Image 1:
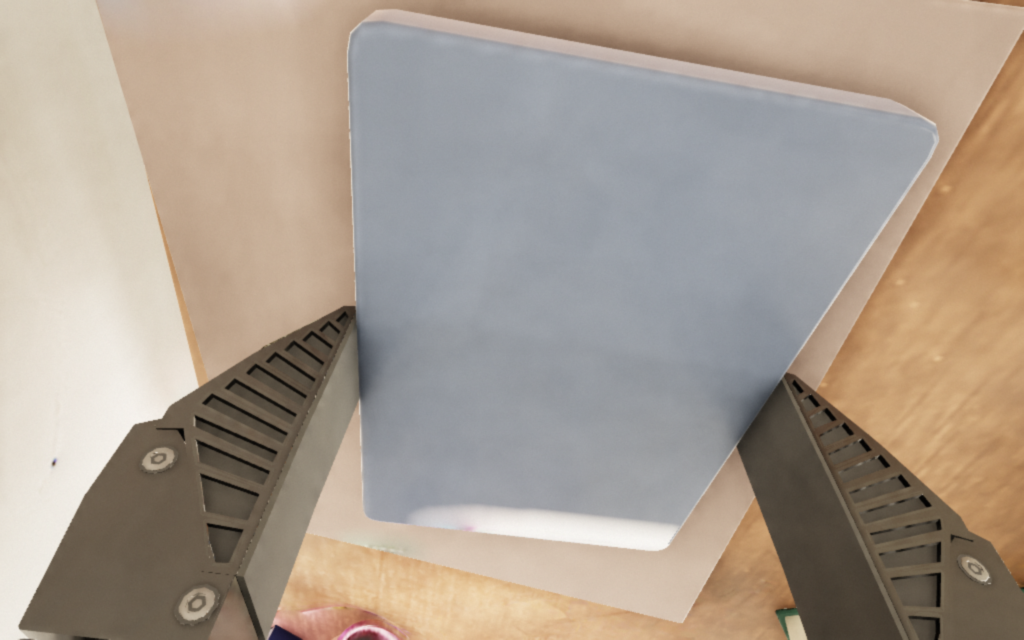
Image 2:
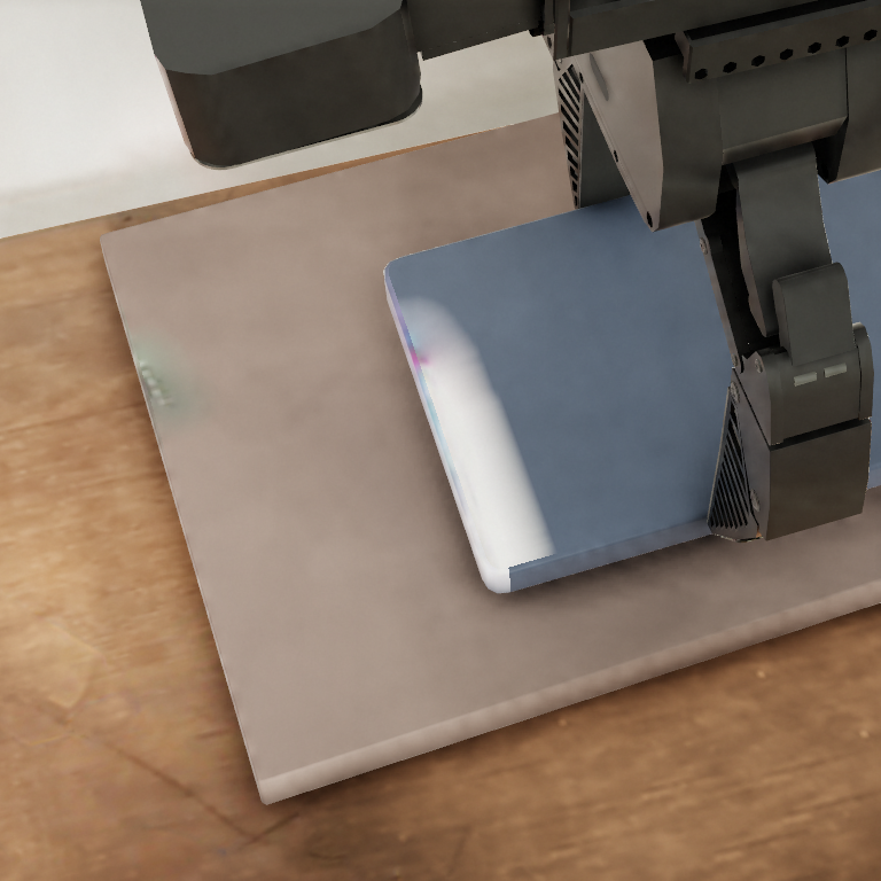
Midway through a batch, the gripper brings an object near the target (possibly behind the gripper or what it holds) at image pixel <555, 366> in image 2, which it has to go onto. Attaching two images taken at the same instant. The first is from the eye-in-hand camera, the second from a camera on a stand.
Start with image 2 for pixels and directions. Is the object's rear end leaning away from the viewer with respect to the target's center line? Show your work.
Leading end at (691, 364)
10 mm back along its center line: (693, 345)
If it were straight, that would be at (693, 340)
The difference has a component of 4.4 px toward the viewer
At about 2.71 px/mm, that's 4.4 / 2.71 = 1.6 mm
Its rear end leans asin(1.6 / 10) = 9° that way, so its leading end points away from the viewer
Final answer: No

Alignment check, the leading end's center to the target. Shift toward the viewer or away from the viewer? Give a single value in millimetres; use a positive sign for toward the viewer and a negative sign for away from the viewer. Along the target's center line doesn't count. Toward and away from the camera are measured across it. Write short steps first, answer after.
Image 2: leading end at (691, 364), target at (555, 366)
Image 1: leading end at (562, 351), target at (476, 381)
Let g be the gap along the axis, d the offset away from image 2's camera, and s the offset to the right in image 2
s ≈ 38.1 mm
In image 2 it looks 1.1 mm out along the axis: 0.66 g + 0.75 d - 0.04 s = 1.1
In image 1 it looks 19.5 mm across the axis (right is positive): -0.97 d + 0.25 s = 19.5
Solving: g = 15.7 mm, d = -10.3 mm
Final answer: -10.3

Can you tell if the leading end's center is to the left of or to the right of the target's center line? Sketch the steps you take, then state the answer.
Leading end at (691, 364), target at (555, 366)
Gap along the axis ≈ 15.3 mm
Pushed straight on, it lands at (687, 399)
Its miss has a component of 133.5 px to the right
Scale that way ≈ 3.5 px/mm
Offset = 133.5 / 3.5 = 38.1 mm
Final answer: Right

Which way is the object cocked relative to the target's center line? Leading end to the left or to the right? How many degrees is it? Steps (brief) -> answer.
Leading end at (691, 364)
10 mm back along its center line: (693, 345)
If it were straight, that would be at (693, 340)
The difference has a component of 0.0 px to the left
At about 3.67 px/mm, that's 0.0 / 3.67 = 0.0 mm
Its rear end leans asin(0.0 / 10) = 0° that way
Final answer: 0°

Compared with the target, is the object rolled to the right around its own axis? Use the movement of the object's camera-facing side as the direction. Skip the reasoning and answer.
No

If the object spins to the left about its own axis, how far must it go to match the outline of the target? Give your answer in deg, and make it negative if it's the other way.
-3
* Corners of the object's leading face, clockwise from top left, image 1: (363, 1), (915, 102), (658, 519), (371, 487)
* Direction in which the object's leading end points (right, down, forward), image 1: [0.03, -0.63, 0.78]
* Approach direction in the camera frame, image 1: [0.17, -0.55, 0.82]
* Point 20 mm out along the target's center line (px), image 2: (556, 319)
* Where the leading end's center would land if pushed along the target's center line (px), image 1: (567, 320)

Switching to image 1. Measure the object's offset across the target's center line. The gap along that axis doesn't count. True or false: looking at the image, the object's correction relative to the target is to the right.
False

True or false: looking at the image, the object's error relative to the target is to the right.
True
